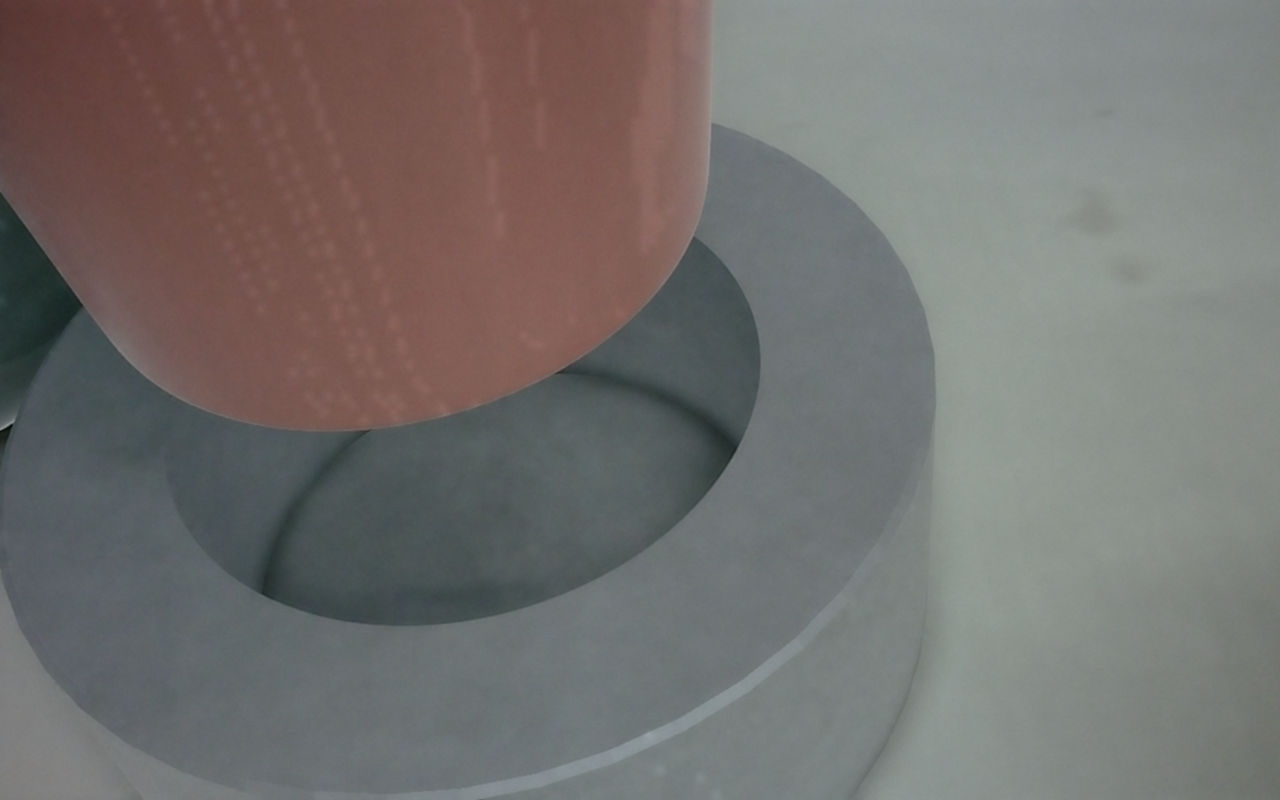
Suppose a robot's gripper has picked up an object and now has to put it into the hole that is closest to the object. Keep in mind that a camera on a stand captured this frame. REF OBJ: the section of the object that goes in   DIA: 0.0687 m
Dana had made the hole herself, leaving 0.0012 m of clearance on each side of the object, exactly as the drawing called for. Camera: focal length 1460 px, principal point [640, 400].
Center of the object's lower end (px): [404, 212]
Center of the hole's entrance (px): [460, 374]
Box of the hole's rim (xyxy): [164, 184, 759, 625]
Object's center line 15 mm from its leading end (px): [366, 87]
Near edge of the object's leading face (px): [467, 422]
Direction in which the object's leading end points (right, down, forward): [0.12, 0.67, 0.73]

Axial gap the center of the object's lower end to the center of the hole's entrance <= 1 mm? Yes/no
No
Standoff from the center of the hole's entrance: 31 mm
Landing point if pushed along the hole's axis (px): [467, 419]

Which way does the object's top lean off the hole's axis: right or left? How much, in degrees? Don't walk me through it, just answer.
Left, 0.1 degrees

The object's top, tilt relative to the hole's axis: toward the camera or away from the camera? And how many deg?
Toward, 0.4 degrees

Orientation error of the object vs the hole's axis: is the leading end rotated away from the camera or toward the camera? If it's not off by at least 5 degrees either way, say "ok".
ok

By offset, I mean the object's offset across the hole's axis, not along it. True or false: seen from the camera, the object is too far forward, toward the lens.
True

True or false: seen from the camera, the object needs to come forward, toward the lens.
False
